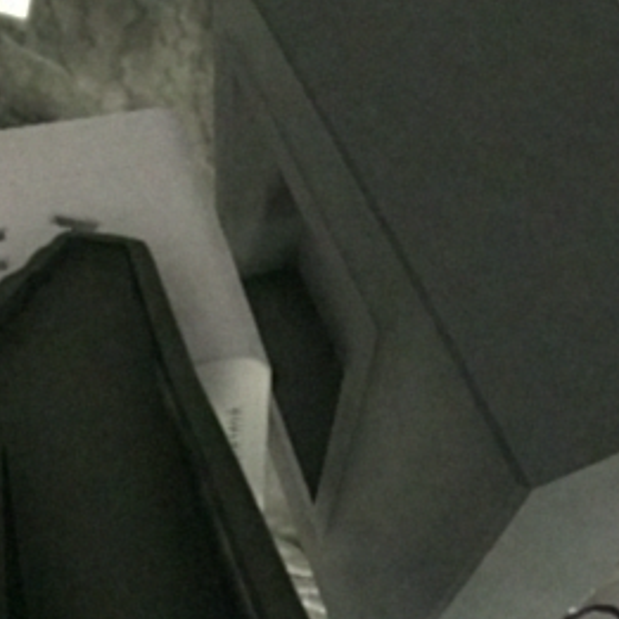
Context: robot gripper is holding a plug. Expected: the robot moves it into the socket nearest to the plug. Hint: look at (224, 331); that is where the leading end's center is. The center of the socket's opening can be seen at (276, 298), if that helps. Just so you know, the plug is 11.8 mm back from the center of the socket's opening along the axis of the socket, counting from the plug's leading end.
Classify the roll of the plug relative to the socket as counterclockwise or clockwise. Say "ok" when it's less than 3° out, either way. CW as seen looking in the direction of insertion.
counterclockwise

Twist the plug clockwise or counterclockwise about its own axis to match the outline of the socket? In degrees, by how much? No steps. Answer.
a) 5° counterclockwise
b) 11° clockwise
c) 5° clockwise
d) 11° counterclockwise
c

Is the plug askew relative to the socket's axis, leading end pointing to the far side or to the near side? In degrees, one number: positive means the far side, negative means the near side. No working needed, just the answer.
-1

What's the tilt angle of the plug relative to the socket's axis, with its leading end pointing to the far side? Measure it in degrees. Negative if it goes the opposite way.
-1

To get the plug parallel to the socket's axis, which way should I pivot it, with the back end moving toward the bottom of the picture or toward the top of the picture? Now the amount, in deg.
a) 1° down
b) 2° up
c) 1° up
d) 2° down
d

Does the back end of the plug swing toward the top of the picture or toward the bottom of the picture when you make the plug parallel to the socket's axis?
down
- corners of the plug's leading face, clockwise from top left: (184, 109), (273, 358), (262, 545), (196, 315)
